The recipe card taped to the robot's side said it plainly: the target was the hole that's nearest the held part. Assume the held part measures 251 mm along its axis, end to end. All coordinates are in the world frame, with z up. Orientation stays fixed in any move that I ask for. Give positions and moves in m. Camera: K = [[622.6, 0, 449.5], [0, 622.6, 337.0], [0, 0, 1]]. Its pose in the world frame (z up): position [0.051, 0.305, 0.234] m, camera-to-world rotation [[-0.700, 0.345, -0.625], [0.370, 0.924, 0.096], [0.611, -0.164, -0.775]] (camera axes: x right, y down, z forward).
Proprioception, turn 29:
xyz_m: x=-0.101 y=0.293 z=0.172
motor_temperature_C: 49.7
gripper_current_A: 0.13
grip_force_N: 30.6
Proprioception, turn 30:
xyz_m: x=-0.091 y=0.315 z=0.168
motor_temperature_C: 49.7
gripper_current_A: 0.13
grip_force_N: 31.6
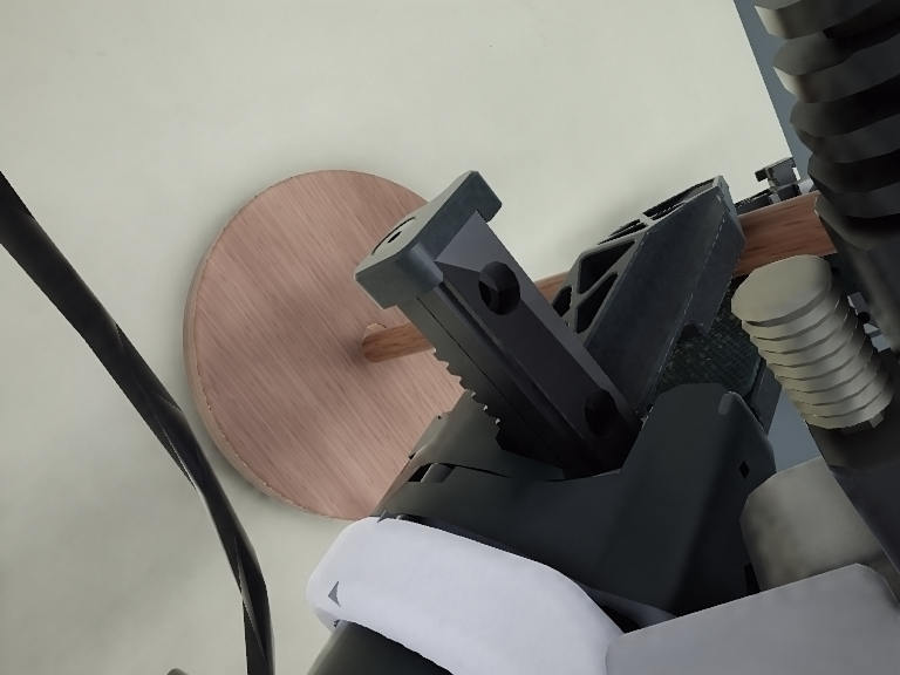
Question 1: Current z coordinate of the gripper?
0.168 m
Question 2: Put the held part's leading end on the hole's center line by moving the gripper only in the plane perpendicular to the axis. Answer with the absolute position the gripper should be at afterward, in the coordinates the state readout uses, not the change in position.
x=-0.100 y=0.312 z=0.168
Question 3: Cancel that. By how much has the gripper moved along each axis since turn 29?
x=0.010 y=0.022 z=-0.004
